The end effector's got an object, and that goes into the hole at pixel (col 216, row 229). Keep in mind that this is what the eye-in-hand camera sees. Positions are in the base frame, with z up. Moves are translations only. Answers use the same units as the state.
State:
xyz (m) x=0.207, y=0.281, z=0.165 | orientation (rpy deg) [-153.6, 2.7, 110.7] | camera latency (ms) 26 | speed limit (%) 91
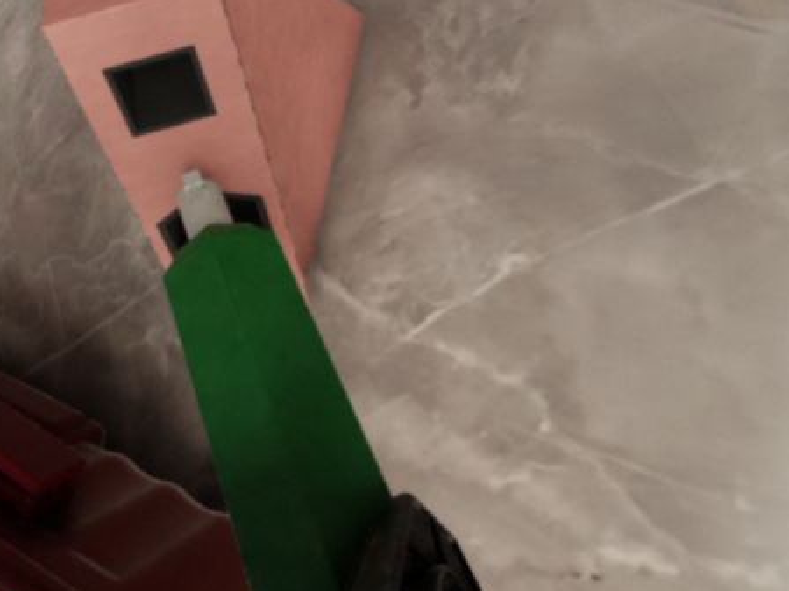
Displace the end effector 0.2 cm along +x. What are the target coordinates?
x=0.209, y=0.281, z=0.165
